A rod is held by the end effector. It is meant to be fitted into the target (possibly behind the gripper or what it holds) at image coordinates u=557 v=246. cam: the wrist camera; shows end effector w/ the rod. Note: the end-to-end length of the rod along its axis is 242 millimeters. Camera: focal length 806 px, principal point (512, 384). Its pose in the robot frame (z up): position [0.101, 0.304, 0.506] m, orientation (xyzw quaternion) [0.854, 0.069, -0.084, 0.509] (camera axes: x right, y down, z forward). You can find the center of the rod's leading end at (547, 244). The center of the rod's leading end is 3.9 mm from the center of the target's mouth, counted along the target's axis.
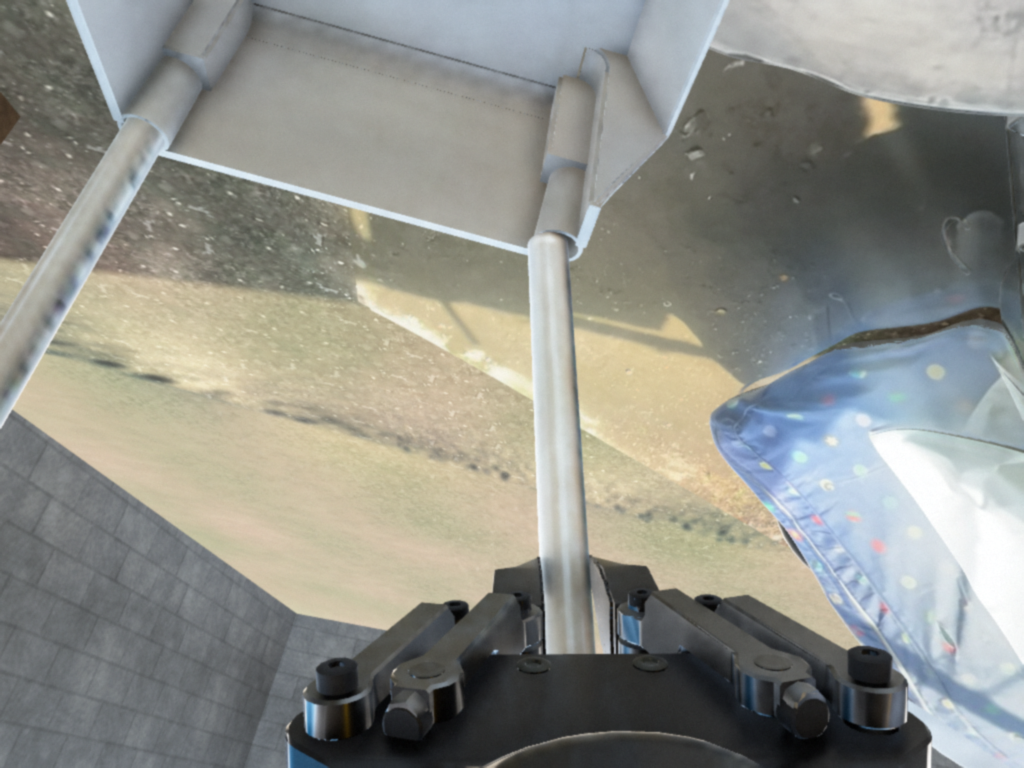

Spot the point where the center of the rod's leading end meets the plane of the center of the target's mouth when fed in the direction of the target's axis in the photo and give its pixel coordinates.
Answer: (549, 235)

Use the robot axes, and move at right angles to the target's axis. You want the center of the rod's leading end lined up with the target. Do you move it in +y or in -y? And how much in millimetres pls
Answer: -y, 5.2 mm

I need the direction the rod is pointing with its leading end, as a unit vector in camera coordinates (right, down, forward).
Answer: [-0.02, -0.88, 0.48]

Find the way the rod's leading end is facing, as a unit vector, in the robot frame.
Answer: [-0.23, -0.01, -0.97]

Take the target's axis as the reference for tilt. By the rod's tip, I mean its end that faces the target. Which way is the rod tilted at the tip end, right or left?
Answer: Left

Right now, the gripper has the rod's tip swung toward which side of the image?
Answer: Left

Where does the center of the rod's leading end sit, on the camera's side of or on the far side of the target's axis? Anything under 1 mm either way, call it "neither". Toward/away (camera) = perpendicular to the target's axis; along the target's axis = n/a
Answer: camera's side

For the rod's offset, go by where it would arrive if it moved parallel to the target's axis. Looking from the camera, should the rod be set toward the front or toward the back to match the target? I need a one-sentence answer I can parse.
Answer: It should be set toward the back.

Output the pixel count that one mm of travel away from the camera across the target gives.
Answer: 1.7

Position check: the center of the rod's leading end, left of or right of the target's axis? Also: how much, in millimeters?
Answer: left, 3.6 mm

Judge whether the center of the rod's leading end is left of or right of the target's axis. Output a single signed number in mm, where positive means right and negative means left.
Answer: -3.6
